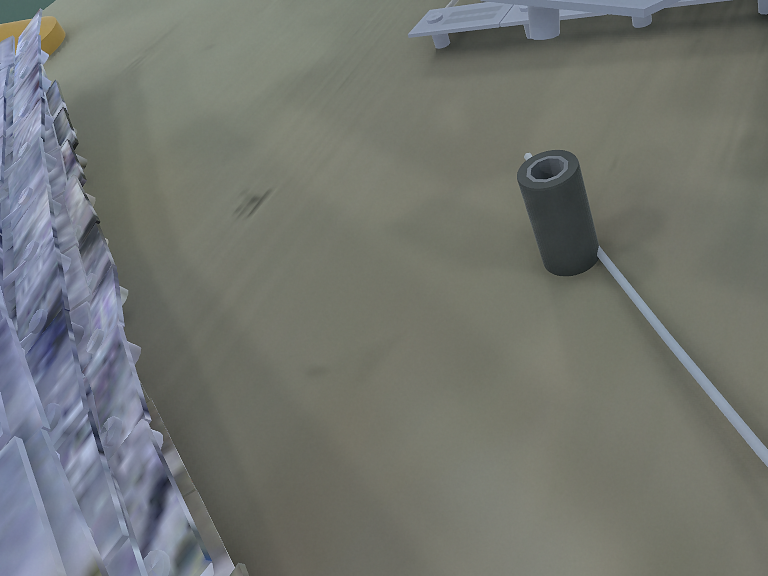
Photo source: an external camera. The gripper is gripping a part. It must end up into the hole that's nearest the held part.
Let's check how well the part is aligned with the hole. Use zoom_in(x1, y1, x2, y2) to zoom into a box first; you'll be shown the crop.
zoom_in(460, 0, 730, 270)
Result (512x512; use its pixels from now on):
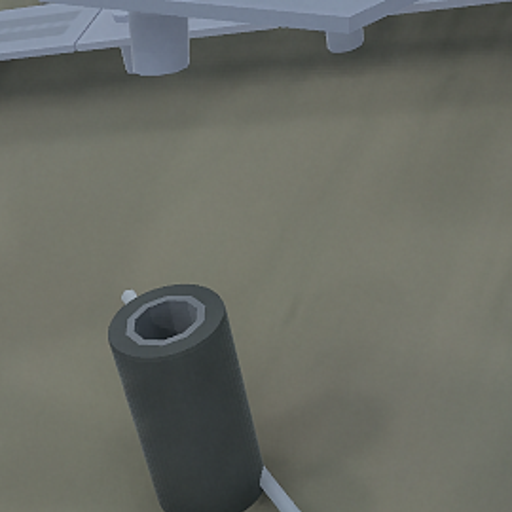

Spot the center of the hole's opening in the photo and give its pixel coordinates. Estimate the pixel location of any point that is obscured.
x=165, y=320

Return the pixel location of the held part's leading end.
x=161, y=66

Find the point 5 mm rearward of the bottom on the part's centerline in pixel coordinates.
x=158, y=19

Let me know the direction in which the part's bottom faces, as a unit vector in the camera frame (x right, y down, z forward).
[0.17, 0.83, 0.54]

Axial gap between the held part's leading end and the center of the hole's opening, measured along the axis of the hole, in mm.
29.8 mm

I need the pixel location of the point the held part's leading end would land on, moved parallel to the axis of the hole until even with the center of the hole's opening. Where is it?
x=214, y=286

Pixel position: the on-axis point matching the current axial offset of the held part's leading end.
x=105, y=102

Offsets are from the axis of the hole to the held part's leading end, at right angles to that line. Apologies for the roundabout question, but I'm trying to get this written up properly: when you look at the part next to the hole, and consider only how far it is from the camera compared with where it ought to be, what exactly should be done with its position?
Move it closer to the camera

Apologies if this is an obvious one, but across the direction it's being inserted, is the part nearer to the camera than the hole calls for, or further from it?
further

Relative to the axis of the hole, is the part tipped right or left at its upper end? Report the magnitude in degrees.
right, 11°

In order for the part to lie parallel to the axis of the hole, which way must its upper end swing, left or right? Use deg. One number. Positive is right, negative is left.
-11

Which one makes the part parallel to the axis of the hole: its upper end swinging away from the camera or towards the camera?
towards

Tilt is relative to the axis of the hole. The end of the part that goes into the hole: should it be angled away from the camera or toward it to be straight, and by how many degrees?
Away from the camera, 10°

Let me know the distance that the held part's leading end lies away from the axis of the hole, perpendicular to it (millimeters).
7.7 mm
